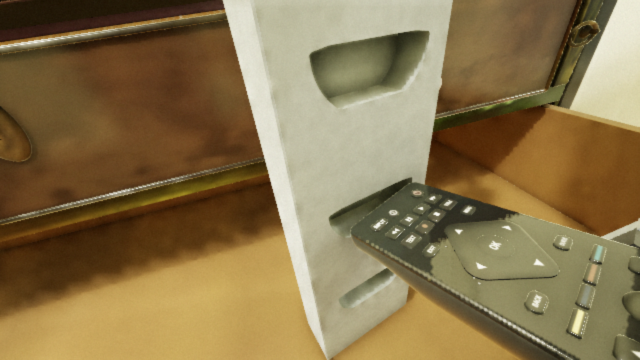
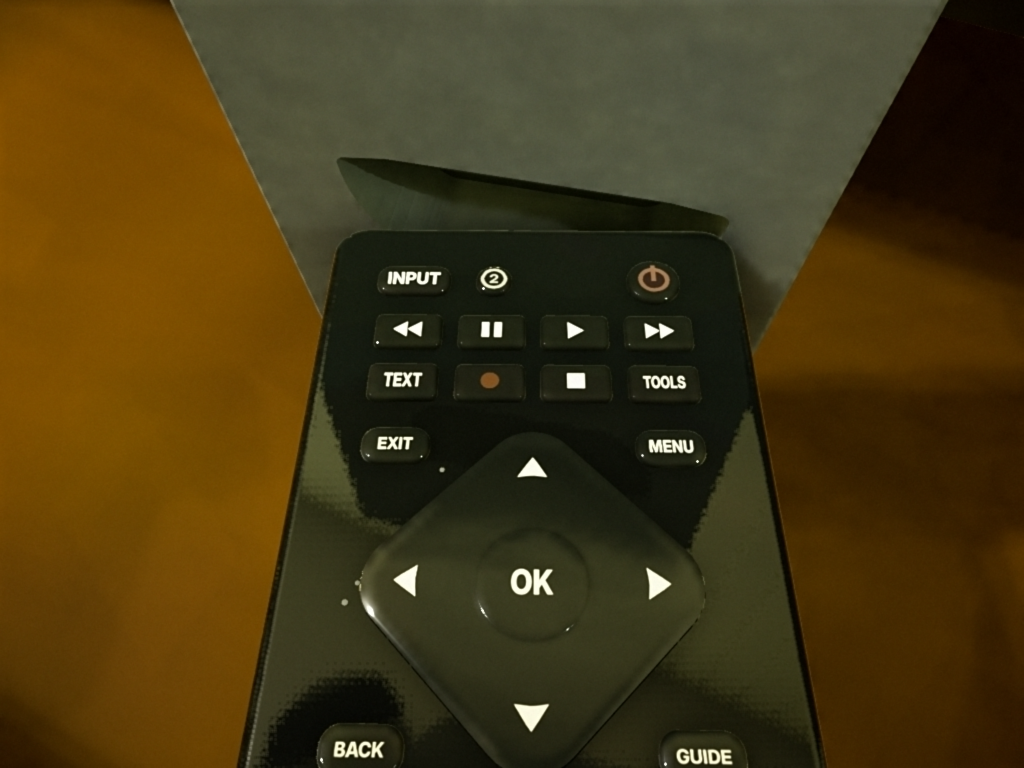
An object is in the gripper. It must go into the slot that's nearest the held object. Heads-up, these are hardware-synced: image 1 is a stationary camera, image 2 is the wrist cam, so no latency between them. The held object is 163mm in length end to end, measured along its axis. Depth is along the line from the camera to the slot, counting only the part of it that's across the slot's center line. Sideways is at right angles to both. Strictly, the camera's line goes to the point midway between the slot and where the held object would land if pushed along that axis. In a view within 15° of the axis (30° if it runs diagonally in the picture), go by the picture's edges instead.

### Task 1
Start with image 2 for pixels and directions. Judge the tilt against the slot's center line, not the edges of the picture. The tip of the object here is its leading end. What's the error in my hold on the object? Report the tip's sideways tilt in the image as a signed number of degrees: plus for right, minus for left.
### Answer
-10°

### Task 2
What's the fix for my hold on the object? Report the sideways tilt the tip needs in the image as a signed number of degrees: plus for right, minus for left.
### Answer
10°

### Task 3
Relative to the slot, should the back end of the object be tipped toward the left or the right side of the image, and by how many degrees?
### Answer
Toward the left side, 10 degrees

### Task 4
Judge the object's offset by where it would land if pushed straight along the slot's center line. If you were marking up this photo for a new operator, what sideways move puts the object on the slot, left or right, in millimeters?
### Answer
Left, 2.4 mm

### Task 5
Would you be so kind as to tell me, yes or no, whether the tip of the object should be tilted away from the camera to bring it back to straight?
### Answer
No

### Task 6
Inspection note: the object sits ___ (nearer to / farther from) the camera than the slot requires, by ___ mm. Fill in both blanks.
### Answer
Farther from, 2.0 mm

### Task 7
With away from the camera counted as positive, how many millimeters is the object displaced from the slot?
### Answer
2.0 mm

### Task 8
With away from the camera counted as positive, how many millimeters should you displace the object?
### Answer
-2.0 mm
